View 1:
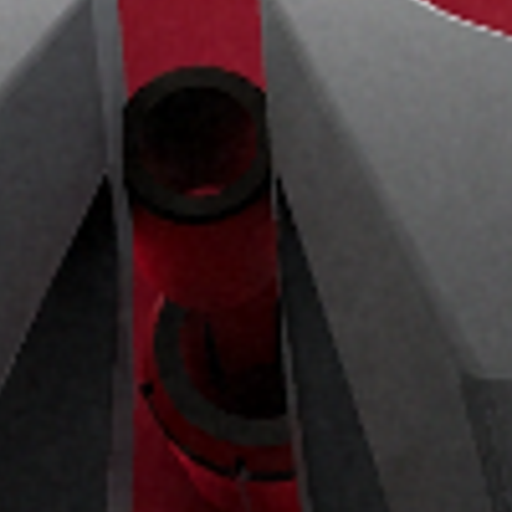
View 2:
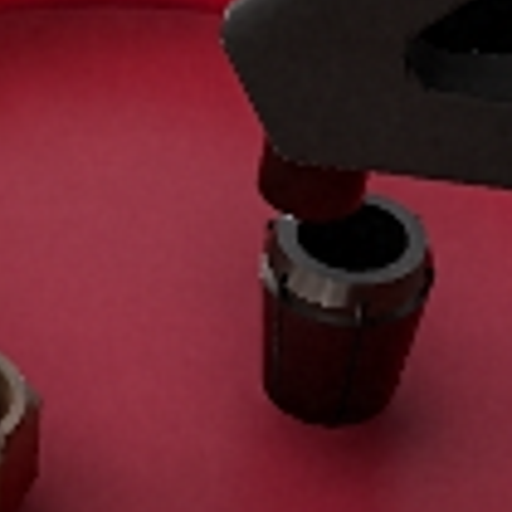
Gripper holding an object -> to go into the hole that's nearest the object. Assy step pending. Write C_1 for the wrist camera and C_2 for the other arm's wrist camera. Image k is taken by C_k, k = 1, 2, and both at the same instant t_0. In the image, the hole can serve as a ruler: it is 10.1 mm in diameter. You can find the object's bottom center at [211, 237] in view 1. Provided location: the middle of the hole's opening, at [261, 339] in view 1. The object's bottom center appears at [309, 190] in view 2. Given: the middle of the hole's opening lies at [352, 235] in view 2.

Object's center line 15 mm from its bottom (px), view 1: [197, 140]
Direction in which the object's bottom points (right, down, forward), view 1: [0.03, 0.55, 0.84]
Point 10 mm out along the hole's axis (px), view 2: [367, 146]
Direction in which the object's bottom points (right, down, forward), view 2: [-0.06, 0.66, 0.75]
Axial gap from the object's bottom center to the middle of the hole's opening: 6 mm
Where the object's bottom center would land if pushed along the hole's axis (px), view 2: [300, 246]
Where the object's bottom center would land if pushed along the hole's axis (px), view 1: [216, 277]
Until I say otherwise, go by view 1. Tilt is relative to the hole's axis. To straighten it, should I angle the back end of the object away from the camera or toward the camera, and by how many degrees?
Away from the camera, 3.2 degrees
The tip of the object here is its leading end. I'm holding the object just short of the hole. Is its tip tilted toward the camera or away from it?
Away from the camera.
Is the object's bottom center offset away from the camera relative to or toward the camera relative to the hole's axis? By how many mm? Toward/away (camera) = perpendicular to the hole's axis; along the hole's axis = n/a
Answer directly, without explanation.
Away, 4 mm
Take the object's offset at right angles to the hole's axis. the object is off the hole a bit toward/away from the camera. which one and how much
away, 4 mm
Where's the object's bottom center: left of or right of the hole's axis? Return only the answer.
Left
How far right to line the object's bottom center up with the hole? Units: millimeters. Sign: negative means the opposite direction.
2
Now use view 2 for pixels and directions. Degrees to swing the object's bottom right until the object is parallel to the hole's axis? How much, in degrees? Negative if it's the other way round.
3.2
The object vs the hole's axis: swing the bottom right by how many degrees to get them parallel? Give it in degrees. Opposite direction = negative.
3.2
